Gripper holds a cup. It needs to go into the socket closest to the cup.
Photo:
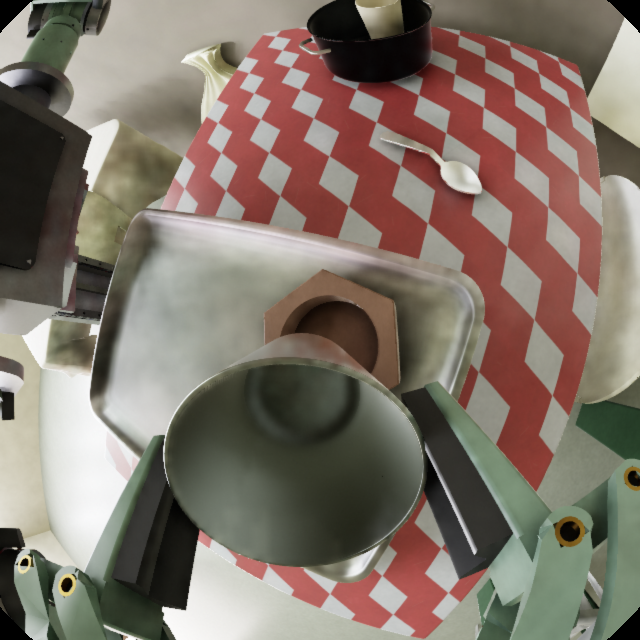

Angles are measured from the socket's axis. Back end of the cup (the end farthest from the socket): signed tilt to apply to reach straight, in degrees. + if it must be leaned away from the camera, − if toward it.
16°

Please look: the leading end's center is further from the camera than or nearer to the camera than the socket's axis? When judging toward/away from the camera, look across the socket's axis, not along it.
Further

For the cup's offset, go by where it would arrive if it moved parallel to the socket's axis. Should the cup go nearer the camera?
Yes

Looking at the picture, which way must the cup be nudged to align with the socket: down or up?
Up

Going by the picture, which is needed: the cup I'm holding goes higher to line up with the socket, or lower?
higher
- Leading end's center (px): (302, 388)
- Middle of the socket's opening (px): (326, 346)
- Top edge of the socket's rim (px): (318, 296)
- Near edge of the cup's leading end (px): (358, 376)
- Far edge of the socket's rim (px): (279, 354)
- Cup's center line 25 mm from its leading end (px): (300, 410)
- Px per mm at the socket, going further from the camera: 1.7
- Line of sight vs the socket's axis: 16°
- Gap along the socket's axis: 32.1 mm
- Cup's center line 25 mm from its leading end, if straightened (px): (280, 396)
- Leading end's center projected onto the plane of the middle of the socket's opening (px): (322, 382)
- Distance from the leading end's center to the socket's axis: 20.9 mm
